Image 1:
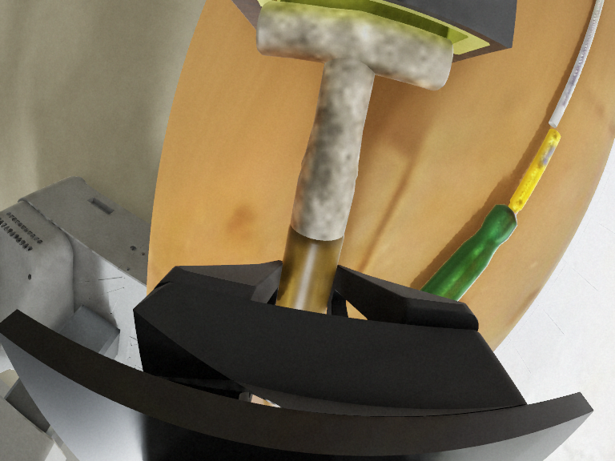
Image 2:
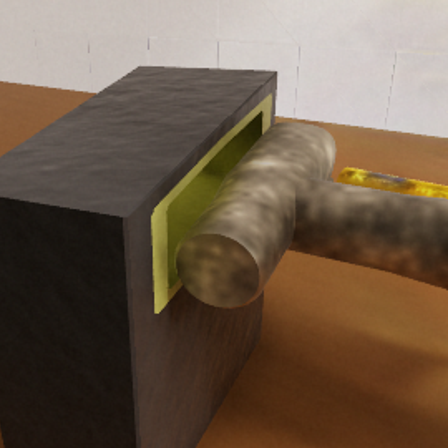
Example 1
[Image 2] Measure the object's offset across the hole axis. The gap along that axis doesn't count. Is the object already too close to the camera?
Yes
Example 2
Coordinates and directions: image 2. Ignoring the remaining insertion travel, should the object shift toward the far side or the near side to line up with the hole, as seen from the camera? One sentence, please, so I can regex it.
It should shift toward the far side.
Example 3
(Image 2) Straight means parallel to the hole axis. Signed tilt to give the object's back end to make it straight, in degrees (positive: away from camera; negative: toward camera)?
-2.9°
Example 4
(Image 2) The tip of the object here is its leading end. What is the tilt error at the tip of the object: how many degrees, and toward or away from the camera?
2.9° toward the camera
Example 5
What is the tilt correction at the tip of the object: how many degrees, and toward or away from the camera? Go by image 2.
2.9° away from the camera
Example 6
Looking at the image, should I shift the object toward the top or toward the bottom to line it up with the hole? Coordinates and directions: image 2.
Shift it toward the top of the image.
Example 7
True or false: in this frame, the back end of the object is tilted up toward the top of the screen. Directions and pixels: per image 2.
False
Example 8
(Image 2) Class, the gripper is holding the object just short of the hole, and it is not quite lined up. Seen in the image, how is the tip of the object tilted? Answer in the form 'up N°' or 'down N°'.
up 3.1°
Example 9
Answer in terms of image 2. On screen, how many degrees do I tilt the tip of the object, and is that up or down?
3.1°, down
